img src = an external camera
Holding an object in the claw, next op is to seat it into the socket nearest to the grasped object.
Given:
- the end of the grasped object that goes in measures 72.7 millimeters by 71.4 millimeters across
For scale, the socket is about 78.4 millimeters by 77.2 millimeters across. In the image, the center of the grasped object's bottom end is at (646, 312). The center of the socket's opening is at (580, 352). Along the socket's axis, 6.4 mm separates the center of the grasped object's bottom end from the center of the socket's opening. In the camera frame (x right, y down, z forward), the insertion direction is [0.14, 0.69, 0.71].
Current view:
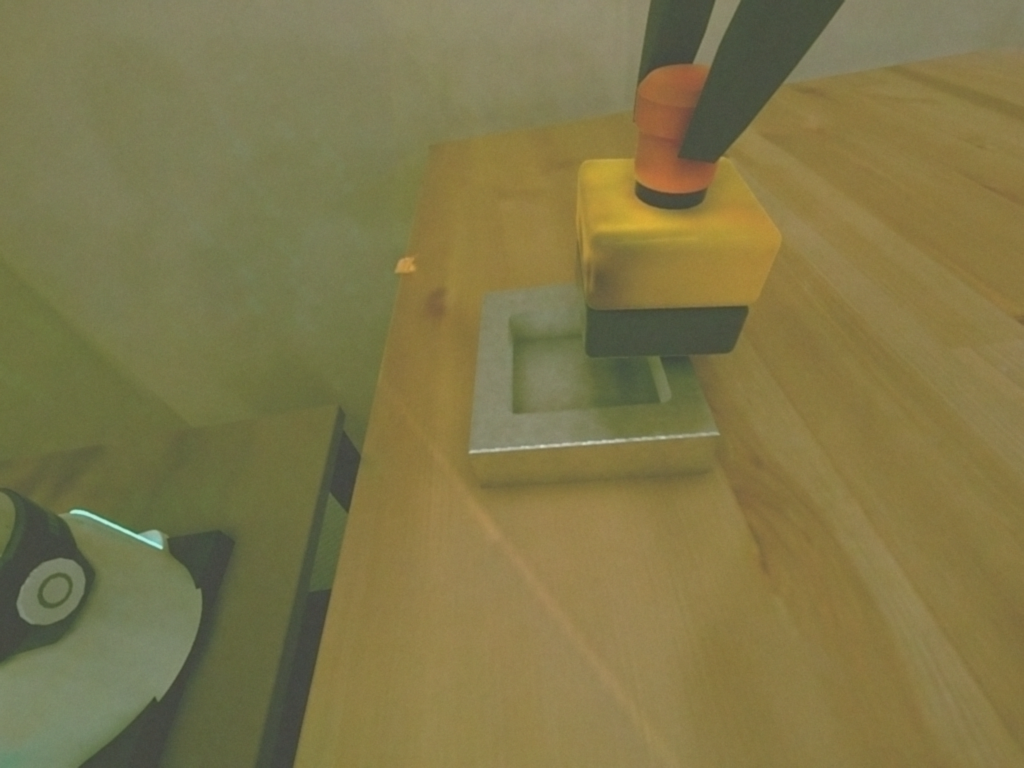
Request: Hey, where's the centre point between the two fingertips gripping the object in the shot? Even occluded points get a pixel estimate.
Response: (672, 139)

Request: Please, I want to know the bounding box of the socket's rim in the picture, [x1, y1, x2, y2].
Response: [506, 300, 674, 415]

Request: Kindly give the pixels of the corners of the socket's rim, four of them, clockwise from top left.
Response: (508, 314), (640, 300), (674, 401), (506, 415)

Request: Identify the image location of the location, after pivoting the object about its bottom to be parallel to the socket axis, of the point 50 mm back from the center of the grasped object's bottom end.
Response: (654, 224)

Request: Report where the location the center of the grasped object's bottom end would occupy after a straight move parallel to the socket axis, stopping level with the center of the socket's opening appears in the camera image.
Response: (645, 321)

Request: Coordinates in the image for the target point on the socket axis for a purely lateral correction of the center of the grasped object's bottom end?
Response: (579, 342)

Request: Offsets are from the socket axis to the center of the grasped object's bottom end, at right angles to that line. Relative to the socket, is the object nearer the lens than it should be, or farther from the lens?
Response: Farther

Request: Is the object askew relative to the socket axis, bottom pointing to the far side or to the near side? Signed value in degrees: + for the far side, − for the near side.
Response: 1

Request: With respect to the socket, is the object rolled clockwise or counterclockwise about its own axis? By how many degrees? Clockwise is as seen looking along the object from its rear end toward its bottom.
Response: clockwise, 1 degree

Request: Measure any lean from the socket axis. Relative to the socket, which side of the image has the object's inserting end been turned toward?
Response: Left

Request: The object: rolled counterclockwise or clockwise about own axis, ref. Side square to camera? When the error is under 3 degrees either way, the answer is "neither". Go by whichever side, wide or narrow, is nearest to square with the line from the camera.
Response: counterclockwise
